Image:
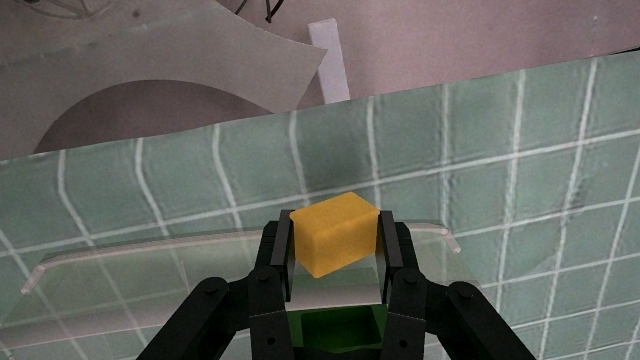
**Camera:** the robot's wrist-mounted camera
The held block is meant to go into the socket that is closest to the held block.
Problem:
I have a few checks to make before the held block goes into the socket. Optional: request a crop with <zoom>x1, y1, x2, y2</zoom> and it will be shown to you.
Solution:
<zoom>220, 130, 450, 360</zoom>
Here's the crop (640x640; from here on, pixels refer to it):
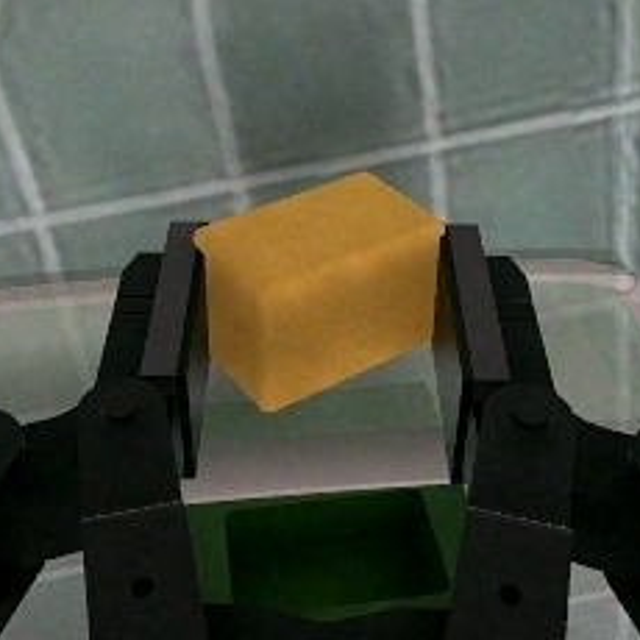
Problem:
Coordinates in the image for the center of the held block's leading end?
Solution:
(318, 343)
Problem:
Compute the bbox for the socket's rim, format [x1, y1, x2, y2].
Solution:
[223, 488, 453, 619]
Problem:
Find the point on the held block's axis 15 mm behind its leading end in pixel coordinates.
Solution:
(319, 270)
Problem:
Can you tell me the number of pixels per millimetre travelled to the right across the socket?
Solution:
5.7
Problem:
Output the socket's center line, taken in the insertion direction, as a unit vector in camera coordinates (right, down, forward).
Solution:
[0.03, 0.88, 0.47]
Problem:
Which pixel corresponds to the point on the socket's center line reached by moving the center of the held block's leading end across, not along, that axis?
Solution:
(331, 394)
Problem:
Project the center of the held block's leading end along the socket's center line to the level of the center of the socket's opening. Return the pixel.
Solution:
(321, 493)
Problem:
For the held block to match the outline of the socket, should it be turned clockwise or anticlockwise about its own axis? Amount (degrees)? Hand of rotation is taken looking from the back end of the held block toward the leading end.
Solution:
26.1 degrees clockwise
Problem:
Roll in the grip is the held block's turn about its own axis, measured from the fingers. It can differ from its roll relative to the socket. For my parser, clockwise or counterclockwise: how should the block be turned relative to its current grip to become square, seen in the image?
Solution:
clockwise
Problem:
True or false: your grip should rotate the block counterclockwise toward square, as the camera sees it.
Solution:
False
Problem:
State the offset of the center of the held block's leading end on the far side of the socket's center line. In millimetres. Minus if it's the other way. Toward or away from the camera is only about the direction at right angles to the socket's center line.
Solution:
+13.0
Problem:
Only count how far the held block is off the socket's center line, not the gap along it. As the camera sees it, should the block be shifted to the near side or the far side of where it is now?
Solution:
the near side
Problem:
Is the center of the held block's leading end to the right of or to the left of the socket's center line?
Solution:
Left
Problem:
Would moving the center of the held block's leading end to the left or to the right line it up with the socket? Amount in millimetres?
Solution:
1.9 mm right
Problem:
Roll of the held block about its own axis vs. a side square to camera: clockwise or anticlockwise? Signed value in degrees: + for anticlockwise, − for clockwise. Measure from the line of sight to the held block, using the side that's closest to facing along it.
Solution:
+35.4
